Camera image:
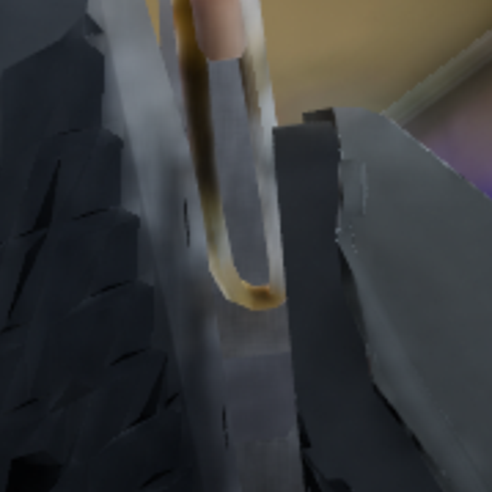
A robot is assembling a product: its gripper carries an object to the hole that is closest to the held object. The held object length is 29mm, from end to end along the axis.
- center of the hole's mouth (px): (230, 400)

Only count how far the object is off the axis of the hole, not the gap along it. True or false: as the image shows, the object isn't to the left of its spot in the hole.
True

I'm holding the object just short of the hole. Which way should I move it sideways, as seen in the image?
Left.

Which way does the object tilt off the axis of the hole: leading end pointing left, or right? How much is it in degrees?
0°
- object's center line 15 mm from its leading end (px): (239, 153)

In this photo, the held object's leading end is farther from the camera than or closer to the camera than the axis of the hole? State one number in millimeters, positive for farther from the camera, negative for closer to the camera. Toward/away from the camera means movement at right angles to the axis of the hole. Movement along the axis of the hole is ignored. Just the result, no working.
+4.1

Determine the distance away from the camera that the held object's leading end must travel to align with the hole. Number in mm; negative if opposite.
-4.1
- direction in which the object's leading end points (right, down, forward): [0.06, 0.65, 0.76]
